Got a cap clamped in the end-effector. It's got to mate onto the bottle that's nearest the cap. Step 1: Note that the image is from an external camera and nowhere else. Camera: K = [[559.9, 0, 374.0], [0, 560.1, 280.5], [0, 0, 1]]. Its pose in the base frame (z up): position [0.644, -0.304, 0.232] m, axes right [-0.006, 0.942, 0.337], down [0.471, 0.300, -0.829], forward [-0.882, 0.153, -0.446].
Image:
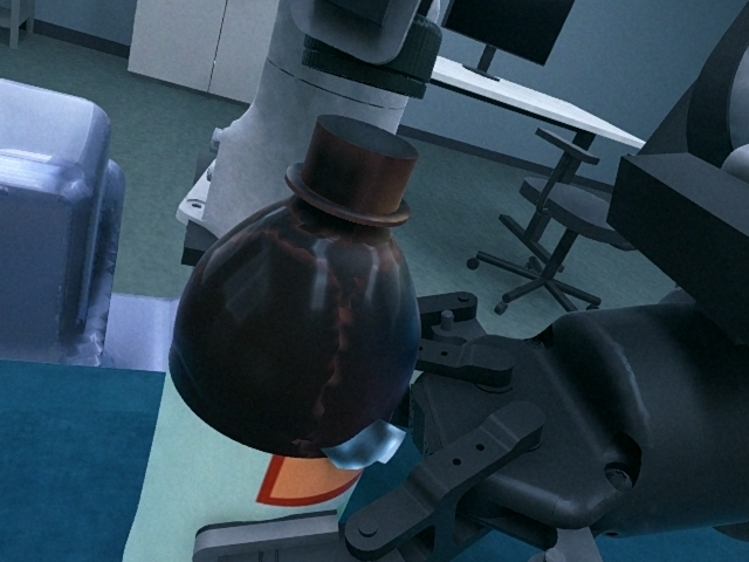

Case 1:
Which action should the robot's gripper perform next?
Tilt the cap's rear end 4.6° to the right and 9.6° toward the viewer, pivoting on its bottom. Move the cap 5.3 mm to the right and 1.5 mm toward the viewer. Then slide it straight on.
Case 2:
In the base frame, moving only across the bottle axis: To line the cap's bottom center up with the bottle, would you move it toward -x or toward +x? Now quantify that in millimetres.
+x, 1.8 mm
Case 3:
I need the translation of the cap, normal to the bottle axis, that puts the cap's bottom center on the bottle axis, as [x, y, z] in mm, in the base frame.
[1.8, 5.3, 0.0]
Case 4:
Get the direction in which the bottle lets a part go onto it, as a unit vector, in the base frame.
[0.00, 0.00, -1.00]
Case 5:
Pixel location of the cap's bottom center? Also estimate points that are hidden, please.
[362, 82]
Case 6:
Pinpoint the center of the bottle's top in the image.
[368, 135]
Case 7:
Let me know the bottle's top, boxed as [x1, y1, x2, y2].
[317, 114, 418, 159]
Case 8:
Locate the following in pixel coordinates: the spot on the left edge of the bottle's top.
[317, 116]
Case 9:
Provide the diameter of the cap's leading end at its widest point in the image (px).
126 px
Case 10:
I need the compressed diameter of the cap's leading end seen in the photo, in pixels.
3 px
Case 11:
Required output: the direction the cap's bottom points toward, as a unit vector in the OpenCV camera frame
[-0.26, 0.92, 0.30]
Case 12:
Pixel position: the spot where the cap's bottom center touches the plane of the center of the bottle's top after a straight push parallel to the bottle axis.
[347, 126]
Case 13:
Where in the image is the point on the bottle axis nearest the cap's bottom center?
[384, 92]
